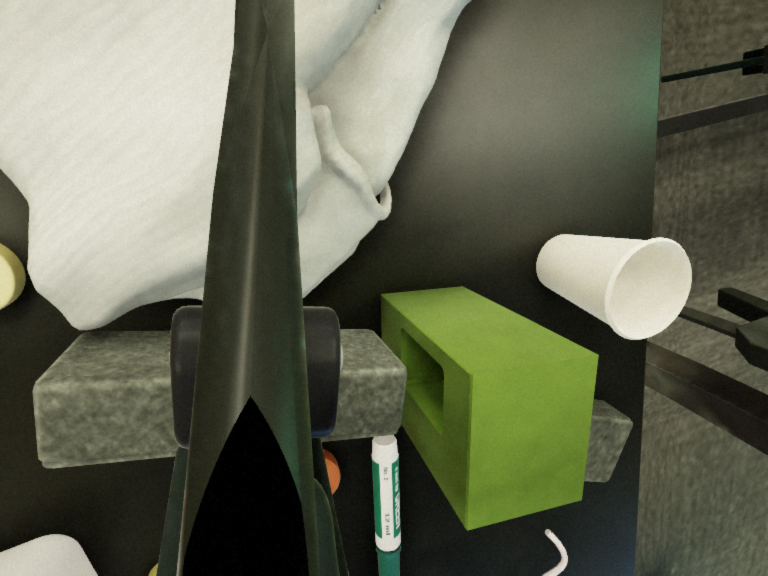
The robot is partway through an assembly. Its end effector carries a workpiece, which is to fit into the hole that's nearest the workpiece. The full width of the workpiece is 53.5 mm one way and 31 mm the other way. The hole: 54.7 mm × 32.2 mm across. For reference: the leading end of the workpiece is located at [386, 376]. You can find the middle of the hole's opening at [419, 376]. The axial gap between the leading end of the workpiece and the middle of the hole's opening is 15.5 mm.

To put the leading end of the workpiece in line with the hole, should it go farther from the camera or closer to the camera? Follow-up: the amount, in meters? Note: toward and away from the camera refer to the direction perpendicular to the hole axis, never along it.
0.002 m closer

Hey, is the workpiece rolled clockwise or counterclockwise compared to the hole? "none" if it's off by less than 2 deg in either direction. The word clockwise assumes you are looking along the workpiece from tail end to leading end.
none

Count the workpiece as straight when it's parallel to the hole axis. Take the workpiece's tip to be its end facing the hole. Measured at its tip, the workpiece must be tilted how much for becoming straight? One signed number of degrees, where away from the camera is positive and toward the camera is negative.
-5°

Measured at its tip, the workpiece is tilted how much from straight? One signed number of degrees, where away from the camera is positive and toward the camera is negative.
+5°

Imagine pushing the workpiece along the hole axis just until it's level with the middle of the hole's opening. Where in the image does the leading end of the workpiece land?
[417, 371]

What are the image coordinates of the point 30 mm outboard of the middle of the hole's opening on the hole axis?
[358, 385]

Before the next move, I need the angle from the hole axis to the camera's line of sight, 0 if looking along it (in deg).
71

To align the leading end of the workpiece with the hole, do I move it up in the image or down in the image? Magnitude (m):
0.002 m down

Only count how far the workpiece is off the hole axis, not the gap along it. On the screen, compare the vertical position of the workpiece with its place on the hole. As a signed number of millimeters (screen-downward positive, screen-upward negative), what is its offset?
-2 mm

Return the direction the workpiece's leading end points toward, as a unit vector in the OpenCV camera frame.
[0.94, 0.02, 0.34]

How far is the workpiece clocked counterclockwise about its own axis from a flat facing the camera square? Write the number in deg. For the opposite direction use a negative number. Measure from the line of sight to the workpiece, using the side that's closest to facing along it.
-26

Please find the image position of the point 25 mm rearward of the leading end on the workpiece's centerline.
[334, 378]

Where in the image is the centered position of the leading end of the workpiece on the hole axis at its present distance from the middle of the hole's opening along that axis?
[388, 381]

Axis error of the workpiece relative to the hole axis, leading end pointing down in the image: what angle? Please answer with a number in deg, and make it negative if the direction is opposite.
5

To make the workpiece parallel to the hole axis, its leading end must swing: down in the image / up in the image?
up
